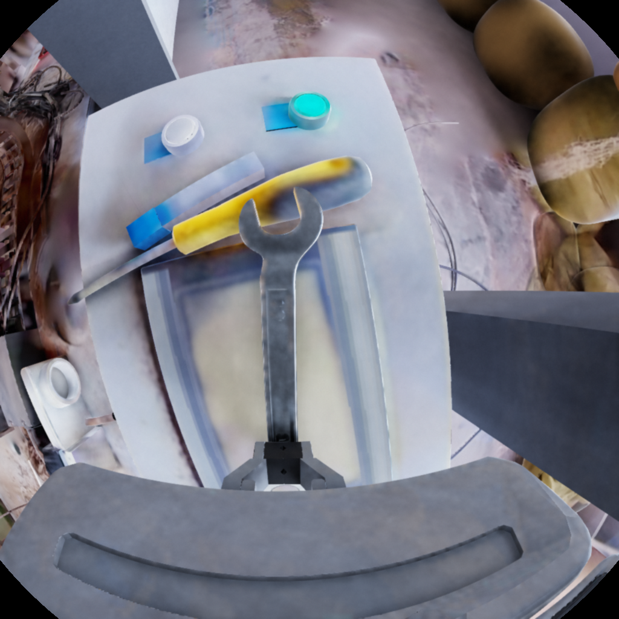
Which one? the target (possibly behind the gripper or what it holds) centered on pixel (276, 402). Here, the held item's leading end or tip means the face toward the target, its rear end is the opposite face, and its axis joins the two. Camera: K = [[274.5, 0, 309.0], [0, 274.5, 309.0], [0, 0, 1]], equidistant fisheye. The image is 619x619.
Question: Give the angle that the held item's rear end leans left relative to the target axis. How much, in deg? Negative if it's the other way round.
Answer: 1.0
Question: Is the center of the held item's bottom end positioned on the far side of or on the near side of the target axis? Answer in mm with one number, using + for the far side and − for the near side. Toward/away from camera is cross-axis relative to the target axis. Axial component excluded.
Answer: -28
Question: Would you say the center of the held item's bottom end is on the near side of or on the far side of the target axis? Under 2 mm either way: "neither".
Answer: near side
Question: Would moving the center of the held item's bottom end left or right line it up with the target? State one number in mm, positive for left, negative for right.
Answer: 3
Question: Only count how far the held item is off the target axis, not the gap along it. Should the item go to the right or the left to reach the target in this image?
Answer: The left
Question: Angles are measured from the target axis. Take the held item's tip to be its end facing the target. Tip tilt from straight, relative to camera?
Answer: 3.9° toward the camera.
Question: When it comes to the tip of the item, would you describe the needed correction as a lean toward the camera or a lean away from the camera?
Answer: Away
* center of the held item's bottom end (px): (282, 374)
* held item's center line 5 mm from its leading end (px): (282, 377)
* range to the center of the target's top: 17.4 cm
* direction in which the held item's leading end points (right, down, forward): [-0.08, -0.13, 0.99]
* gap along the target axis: 28 mm
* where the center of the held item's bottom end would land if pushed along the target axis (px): (282, 360)
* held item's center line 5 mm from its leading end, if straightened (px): (282, 376)
